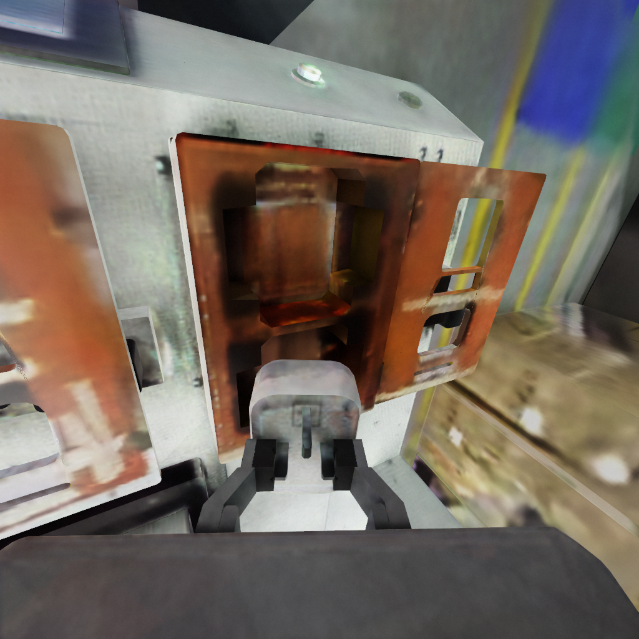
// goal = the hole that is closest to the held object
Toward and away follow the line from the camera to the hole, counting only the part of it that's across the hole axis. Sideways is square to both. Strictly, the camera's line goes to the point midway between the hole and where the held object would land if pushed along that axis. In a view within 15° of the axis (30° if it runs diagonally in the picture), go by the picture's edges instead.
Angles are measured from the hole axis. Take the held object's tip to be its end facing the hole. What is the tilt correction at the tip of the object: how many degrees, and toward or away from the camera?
10.6° toward the camera
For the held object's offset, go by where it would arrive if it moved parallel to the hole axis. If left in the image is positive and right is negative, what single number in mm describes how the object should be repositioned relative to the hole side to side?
-10.2 mm
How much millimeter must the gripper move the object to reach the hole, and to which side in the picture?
10.2 mm to the right
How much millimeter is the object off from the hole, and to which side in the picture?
10.2 mm to the left
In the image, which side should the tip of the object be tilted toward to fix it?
Left
